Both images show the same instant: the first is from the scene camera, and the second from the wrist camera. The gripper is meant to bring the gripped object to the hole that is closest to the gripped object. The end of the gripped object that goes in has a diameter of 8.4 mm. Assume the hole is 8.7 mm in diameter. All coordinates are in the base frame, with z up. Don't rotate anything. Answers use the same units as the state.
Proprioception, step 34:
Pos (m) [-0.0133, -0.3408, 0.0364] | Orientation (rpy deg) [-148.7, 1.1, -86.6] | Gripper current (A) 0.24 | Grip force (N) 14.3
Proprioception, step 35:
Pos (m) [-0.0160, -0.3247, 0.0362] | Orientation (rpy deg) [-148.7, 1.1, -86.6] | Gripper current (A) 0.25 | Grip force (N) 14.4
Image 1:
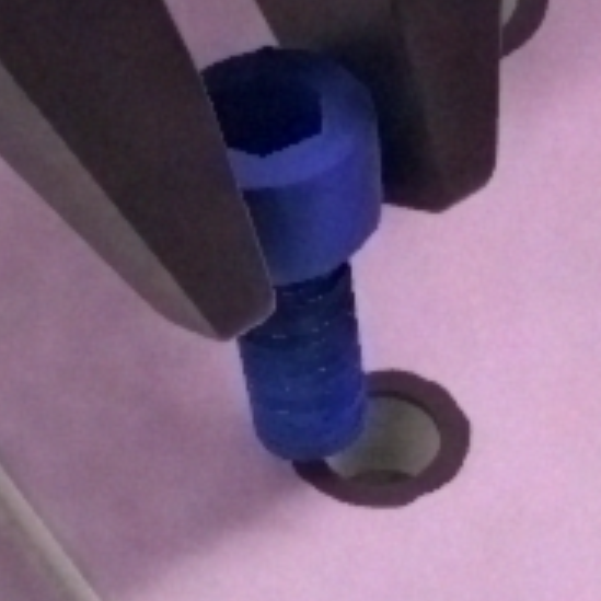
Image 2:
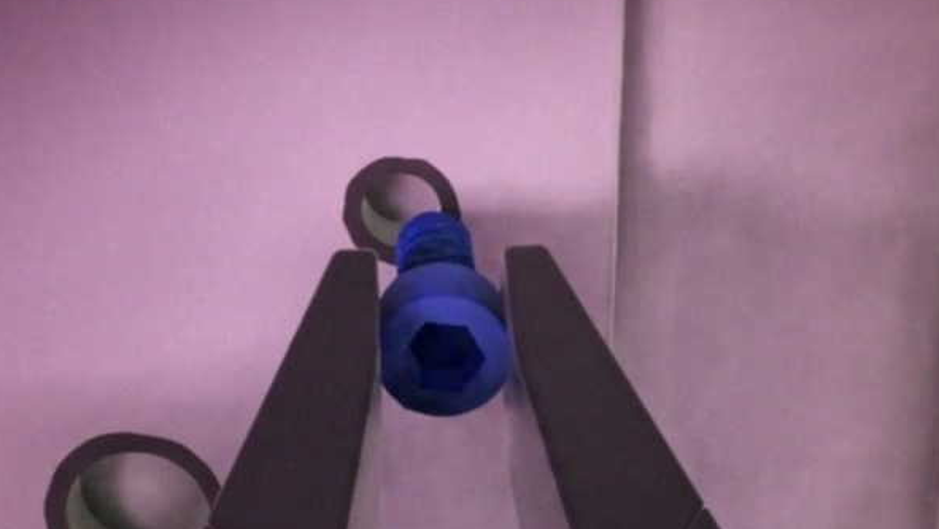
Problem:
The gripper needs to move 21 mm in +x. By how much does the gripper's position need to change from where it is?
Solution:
[0.0210, 0.0000, 0.0000]

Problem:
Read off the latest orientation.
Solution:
[-148.7, 1.1, -86.6]

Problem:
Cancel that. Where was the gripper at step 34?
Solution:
[-0.0133, -0.3408, 0.0364]
